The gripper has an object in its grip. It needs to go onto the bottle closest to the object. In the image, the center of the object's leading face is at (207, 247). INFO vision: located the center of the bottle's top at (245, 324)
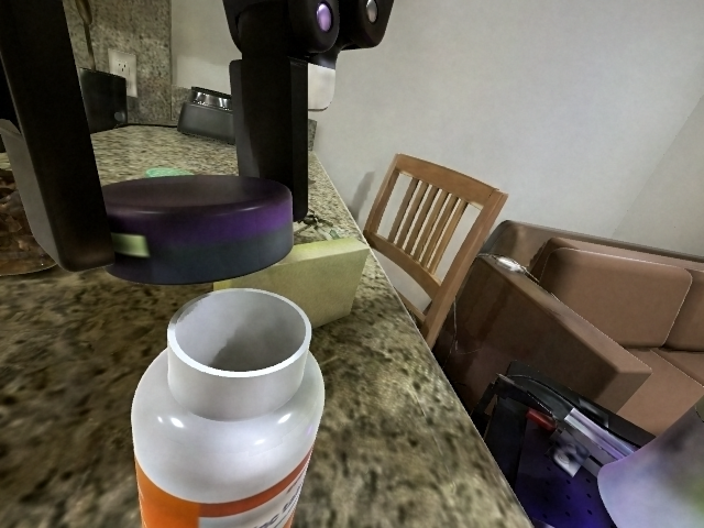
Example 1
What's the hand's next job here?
Swing the object's upper end 10° right and 6° to the near side, pivoting on its leading end. Move the object 9.7 mm right and 5.9 mm to the near side. Then guide it straight on.

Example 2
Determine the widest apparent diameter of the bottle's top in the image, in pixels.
144 px

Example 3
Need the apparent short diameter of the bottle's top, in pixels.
89 px

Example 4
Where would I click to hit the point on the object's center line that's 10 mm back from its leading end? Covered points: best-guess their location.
(201, 204)

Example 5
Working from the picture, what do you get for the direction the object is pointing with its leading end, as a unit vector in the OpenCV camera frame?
[-0.04, 0.91, 0.40]

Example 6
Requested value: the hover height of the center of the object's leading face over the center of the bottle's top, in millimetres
18.2 mm

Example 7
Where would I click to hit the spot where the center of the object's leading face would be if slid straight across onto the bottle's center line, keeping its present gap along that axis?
(251, 262)

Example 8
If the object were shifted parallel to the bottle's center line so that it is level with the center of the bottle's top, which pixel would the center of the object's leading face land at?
(205, 310)
